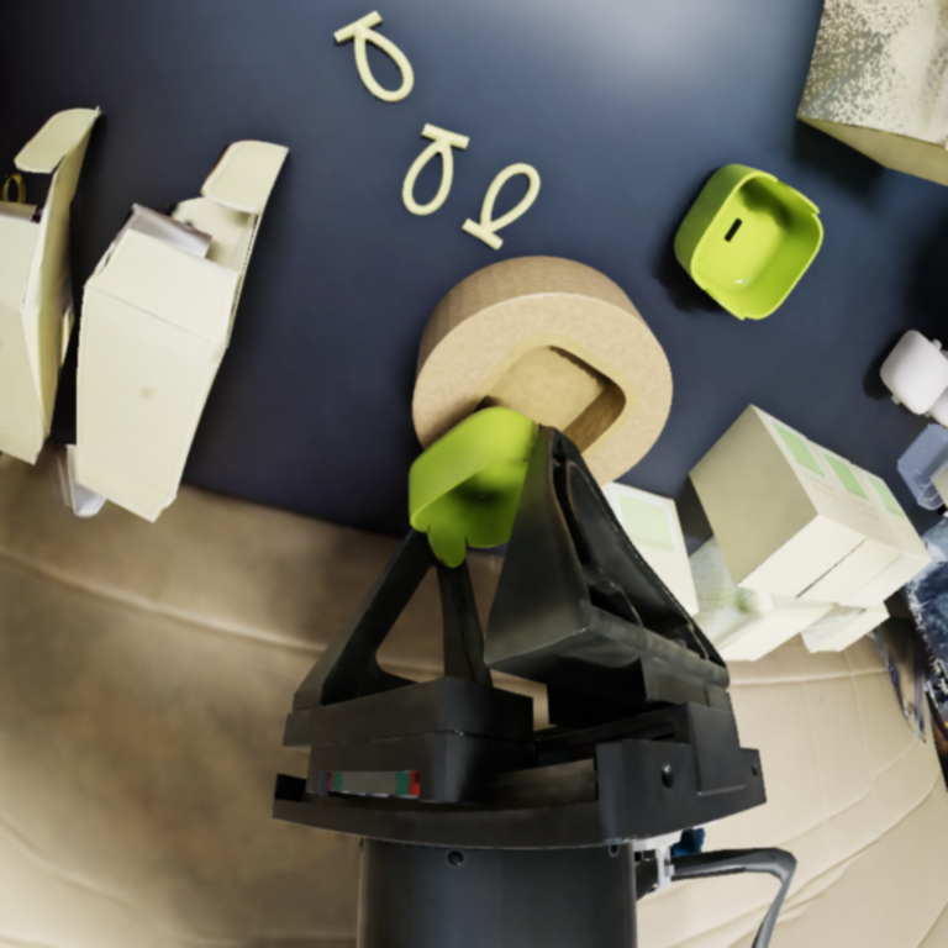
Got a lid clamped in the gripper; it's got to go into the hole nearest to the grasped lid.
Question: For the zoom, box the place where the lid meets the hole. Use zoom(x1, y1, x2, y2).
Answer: zoom(220, 150, 750, 680)
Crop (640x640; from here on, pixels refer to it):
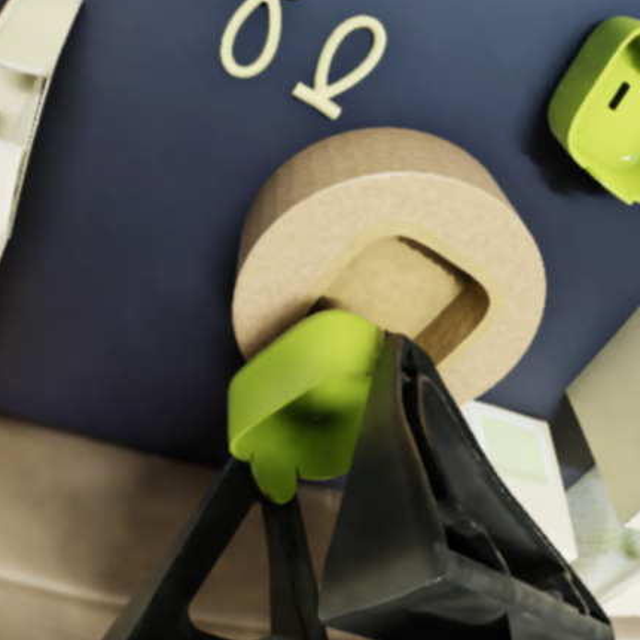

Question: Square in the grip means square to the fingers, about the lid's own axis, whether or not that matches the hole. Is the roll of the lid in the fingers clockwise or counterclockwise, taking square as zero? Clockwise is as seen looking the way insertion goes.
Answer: Clockwise

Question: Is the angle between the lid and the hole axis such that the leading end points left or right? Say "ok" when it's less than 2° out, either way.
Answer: Left

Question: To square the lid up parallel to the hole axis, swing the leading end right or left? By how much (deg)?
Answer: Right, 5°

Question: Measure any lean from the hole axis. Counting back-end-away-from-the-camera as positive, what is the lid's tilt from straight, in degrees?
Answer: 12 degrees

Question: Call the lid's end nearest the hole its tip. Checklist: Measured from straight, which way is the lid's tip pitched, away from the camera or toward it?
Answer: The tip is pitched 12° toward the camera.

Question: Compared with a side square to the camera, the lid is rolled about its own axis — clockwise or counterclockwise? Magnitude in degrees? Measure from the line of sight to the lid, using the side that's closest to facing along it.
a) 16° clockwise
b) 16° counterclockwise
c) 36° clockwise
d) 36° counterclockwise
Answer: d

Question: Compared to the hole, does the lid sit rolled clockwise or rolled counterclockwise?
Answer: Clockwise

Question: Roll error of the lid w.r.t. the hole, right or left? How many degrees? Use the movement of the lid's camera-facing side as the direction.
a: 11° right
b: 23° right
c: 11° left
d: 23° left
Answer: a

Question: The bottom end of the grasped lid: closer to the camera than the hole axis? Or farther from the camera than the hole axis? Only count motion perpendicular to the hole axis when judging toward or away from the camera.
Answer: Farther

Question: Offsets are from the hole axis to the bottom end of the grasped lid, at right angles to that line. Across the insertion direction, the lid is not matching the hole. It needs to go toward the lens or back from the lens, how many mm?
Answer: Toward the lens, 1.8 mm.

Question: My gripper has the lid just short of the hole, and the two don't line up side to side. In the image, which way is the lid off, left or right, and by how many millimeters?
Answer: Left, 21.4 mm
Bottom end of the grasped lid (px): (320, 364)
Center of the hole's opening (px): (394, 320)
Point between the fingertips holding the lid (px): (329, 402)
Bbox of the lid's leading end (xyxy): [234, 305, 404, 410]
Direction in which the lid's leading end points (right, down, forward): [-0.15, -0.82, 0.55]
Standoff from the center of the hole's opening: 11.4 mm
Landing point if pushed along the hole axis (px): (319, 336)
